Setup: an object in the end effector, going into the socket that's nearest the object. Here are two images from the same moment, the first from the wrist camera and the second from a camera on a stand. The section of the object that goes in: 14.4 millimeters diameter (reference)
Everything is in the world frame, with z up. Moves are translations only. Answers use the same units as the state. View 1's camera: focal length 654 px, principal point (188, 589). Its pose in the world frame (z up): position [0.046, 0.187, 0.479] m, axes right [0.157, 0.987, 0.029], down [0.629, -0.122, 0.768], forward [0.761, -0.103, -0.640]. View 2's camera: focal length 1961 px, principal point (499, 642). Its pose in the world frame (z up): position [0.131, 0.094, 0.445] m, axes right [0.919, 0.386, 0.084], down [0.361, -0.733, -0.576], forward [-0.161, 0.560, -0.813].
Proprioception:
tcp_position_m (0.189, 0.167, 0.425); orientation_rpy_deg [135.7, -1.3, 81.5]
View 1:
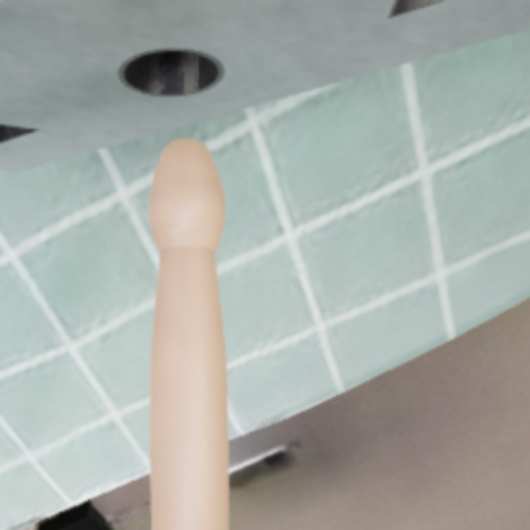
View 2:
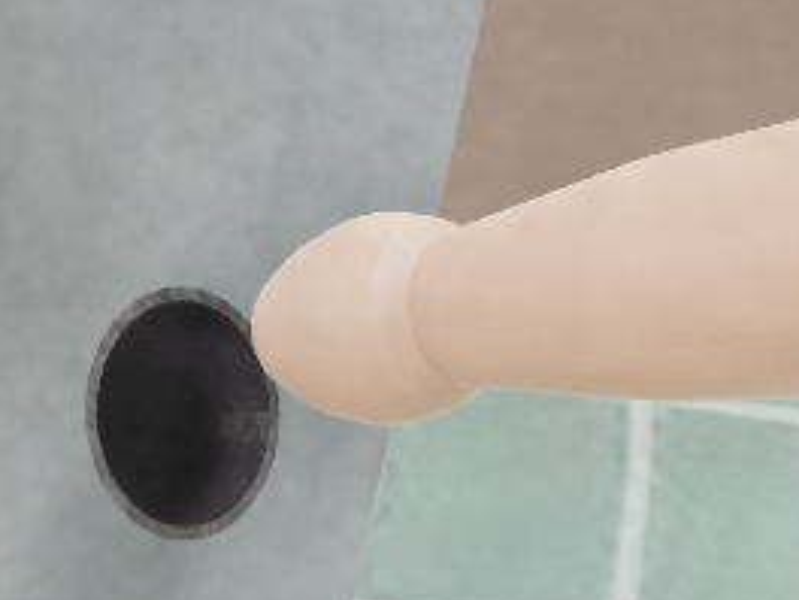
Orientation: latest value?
[135.7, -1.3, 81.5]
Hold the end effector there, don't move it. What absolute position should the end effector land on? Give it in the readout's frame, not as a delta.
(0.189, 0.167, 0.425)
